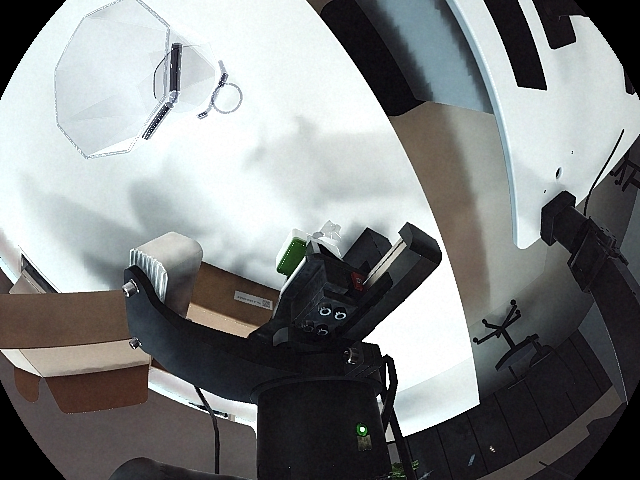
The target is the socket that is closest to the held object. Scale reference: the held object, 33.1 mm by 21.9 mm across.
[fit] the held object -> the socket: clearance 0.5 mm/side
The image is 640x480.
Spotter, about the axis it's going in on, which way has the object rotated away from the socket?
Counterclockwise
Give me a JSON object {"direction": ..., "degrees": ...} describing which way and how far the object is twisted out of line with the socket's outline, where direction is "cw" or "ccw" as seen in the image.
{"direction": "ccw", "degrees": 6}
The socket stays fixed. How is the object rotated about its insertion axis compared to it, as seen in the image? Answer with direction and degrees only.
counterclockwise 6 degrees
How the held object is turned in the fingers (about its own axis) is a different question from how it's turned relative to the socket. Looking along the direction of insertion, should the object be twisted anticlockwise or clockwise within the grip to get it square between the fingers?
clockwise
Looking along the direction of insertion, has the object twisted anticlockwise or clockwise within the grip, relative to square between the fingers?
anticlockwise
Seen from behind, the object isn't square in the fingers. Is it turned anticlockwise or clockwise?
anticlockwise
